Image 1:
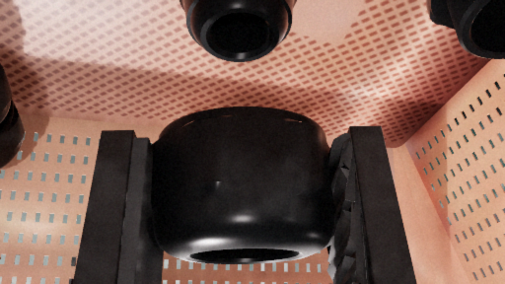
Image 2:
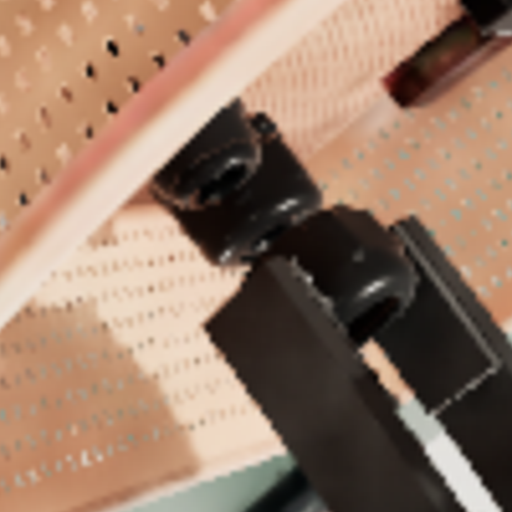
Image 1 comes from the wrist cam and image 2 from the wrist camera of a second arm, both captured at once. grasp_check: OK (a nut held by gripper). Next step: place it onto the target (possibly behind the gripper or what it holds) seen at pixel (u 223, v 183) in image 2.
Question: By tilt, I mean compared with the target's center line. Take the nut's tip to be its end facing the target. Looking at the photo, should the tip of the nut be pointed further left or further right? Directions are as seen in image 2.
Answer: It should be pointed further right.
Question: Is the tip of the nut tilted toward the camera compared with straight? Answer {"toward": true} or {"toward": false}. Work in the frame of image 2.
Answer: {"toward": false}
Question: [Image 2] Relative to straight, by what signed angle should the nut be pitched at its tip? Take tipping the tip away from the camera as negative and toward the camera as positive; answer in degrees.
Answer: +5°
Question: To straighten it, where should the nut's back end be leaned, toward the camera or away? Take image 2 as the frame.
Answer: It should be leaned away from the camera.
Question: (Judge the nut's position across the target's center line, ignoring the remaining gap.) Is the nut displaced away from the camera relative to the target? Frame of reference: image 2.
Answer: No
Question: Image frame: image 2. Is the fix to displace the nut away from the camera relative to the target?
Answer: Yes
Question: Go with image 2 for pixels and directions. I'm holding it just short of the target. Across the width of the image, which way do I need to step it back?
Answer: To the left.
